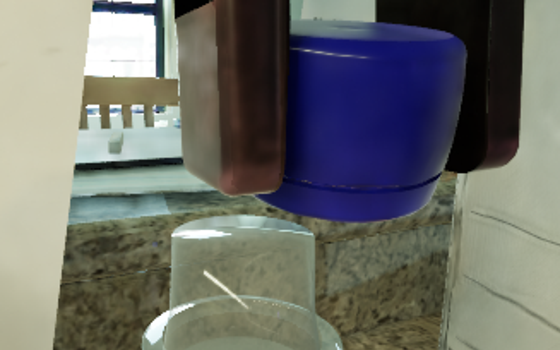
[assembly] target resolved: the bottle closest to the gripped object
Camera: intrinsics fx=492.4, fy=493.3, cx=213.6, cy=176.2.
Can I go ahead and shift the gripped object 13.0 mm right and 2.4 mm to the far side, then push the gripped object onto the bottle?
No. That move goes the wrong way. Tilt the gripped object's upper end 3.4° left and 11.4° to the far side, pivoting on its lower end. Shift the gripped object 13.0 mm left and 2.4 mm to the far side. Then push it straight on.
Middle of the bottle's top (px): [243, 233]
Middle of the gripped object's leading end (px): [329, 180]
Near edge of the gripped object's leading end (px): [336, 224]
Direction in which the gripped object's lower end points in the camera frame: [-0.03, 0.92, 0.38]
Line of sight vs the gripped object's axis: 68.2°
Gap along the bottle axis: 9.6 mm
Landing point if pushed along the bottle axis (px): [326, 241]
